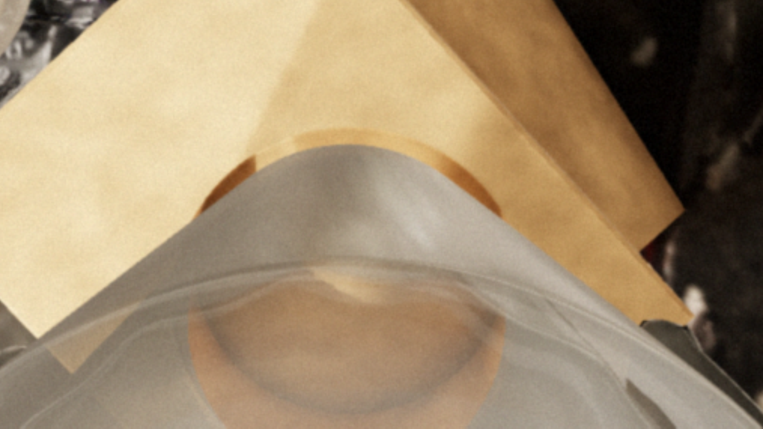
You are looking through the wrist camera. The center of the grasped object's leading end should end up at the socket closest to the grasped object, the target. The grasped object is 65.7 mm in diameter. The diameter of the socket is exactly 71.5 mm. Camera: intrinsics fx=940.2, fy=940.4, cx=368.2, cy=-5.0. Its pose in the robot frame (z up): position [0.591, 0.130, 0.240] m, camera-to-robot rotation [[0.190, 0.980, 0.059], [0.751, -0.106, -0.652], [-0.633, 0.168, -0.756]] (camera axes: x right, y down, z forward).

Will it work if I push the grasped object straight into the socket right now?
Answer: No. Tilt the grasped object's rear end 11° further from the camera, pivoting on its leading end. Then slide it straight in.
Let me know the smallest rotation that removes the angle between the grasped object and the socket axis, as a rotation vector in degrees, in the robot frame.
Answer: [3, 8, -7]
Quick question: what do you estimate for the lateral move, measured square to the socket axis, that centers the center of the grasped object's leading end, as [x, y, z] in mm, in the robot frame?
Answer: [0.1, 0.3, -0.2]
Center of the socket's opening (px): (349,303)
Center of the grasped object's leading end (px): (347,314)
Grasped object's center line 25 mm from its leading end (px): (347,345)
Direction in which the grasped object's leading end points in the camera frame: [-0.02, 0.13, 0.99]
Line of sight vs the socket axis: 21°
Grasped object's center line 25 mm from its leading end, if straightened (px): (345,374)
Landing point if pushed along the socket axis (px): (347,302)
